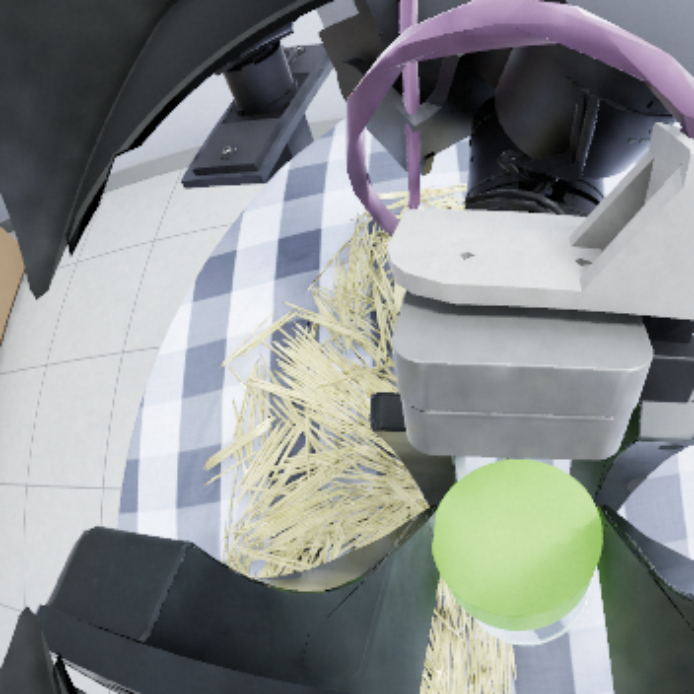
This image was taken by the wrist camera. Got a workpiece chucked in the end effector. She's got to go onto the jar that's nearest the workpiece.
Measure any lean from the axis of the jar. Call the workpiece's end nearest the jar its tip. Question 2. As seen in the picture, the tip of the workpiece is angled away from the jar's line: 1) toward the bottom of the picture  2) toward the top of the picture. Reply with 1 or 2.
1
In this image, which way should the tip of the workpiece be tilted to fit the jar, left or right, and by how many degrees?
Left, 6 degrees
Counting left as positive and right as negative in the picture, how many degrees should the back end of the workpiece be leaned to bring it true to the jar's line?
-6°
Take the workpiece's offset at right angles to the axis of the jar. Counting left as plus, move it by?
-4.4 mm
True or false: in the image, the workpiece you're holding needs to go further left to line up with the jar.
False
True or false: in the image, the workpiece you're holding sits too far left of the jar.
True
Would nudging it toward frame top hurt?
Yes
